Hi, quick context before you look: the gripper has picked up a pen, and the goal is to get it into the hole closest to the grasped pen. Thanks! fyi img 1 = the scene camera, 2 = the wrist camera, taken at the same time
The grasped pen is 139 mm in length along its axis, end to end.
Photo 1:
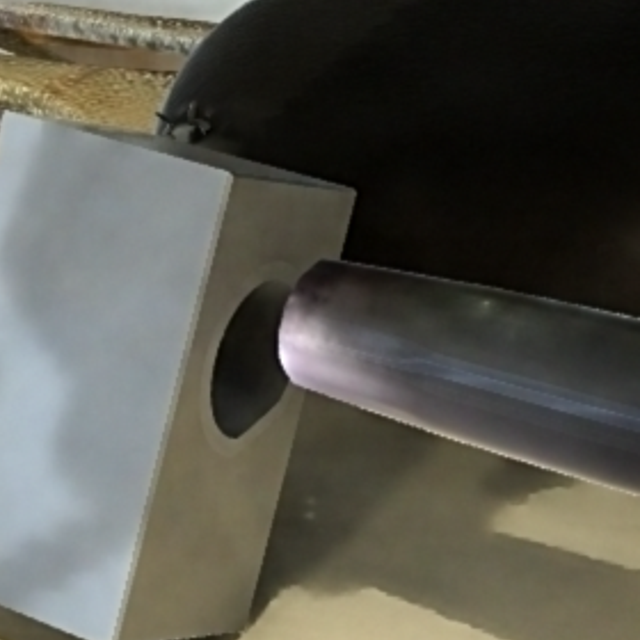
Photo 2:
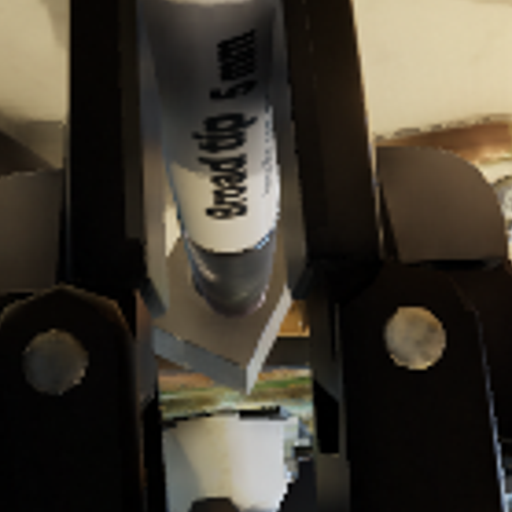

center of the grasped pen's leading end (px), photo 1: [309, 320]
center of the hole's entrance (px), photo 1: [256, 359]
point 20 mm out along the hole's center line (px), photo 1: [399, 405]
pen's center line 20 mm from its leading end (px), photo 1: [461, 360]
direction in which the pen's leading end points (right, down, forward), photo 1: [-0.78, -0.22, 0.59]
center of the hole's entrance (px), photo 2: [225, 267]
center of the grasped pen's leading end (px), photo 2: [234, 288]
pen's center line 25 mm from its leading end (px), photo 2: [231, 255]
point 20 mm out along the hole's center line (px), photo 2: [222, 237]
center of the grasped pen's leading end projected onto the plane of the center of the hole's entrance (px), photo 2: [235, 300]
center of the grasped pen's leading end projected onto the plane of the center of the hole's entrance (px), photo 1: [245, 300]

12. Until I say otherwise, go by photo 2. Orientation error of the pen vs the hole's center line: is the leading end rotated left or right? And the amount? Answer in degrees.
1° right

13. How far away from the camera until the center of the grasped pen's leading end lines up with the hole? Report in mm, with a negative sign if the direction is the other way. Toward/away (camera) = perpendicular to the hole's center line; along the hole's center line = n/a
9.5

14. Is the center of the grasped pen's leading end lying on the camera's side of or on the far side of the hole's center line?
camera's side

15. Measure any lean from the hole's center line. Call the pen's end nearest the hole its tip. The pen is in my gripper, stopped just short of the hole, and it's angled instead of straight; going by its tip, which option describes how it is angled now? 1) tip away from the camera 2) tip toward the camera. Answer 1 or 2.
1

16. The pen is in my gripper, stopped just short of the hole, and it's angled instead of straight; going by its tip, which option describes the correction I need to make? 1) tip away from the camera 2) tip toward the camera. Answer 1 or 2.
2
